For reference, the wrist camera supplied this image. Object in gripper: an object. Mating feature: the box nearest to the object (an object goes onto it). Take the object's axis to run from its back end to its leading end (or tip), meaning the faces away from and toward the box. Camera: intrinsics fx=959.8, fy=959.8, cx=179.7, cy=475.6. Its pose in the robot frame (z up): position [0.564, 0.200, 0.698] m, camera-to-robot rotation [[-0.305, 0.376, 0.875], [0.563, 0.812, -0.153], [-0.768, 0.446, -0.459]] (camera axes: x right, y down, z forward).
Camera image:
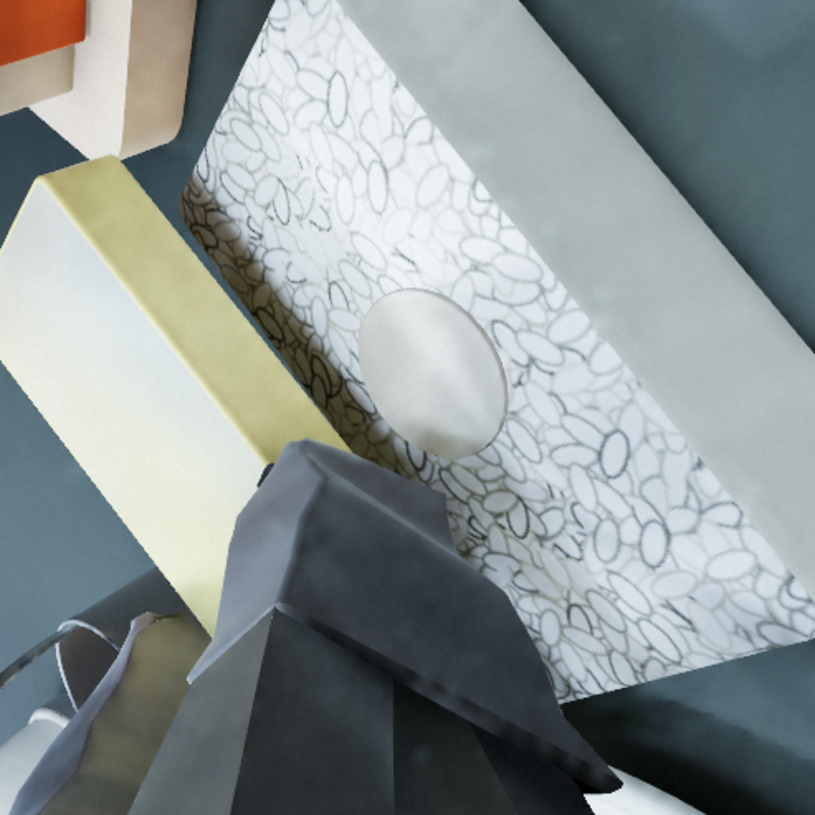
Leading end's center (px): [271, 483]
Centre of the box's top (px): [425, 377]
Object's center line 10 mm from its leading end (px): [216, 524]
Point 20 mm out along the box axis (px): [277, 467]
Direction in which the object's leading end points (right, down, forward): [0.65, -0.43, 0.62]
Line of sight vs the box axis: 47 degrees
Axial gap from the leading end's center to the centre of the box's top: 8.6 mm
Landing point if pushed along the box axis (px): [324, 450]
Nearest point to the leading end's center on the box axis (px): [365, 413]
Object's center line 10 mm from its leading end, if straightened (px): [204, 524]

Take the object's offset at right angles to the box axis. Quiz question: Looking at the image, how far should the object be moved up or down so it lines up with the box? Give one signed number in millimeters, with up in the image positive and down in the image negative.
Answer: +1.0 mm

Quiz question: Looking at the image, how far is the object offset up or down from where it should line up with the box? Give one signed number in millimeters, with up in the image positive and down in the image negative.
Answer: -1.0 mm

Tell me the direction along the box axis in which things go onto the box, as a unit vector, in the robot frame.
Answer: [0.00, 0.00, -1.00]

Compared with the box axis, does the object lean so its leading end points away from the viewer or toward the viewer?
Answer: Away

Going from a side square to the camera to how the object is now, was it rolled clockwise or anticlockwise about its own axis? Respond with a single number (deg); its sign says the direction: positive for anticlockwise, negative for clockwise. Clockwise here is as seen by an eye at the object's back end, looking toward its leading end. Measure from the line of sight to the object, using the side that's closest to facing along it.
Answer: 2

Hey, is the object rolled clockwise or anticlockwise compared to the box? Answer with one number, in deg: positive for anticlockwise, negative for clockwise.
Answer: -1

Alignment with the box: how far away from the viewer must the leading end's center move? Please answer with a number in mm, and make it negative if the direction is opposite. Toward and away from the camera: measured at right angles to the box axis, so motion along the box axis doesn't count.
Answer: -20.6

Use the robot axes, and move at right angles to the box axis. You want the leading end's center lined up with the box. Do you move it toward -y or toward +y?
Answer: +y

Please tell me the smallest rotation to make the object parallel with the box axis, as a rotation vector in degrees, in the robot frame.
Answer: [4, 11, 0]
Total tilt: 11 degrees
